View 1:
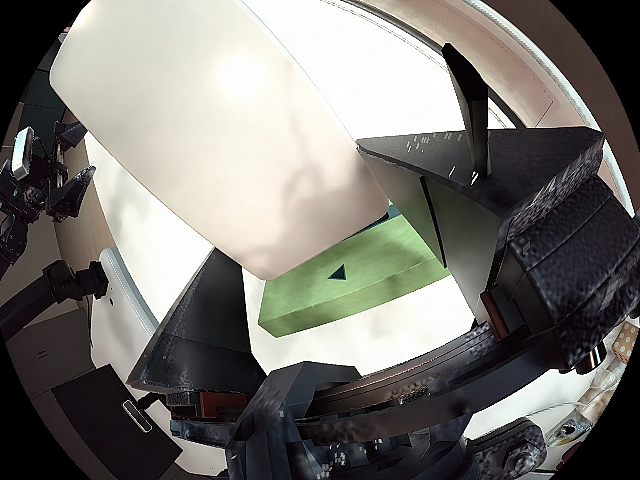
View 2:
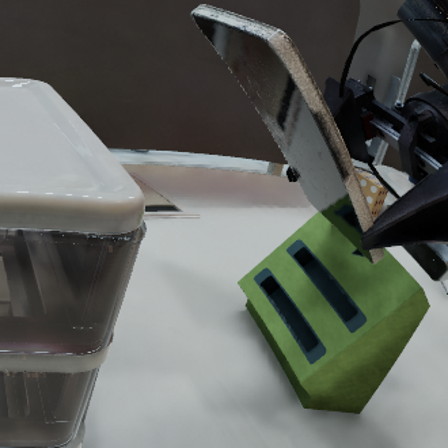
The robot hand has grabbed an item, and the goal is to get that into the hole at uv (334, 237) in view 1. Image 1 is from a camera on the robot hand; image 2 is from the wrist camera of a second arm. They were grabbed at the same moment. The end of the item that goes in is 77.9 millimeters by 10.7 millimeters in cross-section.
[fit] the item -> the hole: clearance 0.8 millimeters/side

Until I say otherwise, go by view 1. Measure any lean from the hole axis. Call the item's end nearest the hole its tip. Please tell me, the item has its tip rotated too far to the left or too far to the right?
Too far to the right.

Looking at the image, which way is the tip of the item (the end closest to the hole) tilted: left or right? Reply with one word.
right

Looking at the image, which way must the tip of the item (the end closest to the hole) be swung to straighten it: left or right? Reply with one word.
left

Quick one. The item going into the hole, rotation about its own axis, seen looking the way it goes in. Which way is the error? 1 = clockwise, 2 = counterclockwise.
2

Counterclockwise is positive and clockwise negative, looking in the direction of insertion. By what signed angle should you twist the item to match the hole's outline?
-2°

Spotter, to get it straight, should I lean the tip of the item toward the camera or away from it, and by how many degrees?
Toward the camera, 5°

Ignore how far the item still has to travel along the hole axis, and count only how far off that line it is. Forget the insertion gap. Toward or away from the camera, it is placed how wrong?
Too much toward the camera

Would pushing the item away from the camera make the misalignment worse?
No

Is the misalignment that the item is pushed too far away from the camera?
No
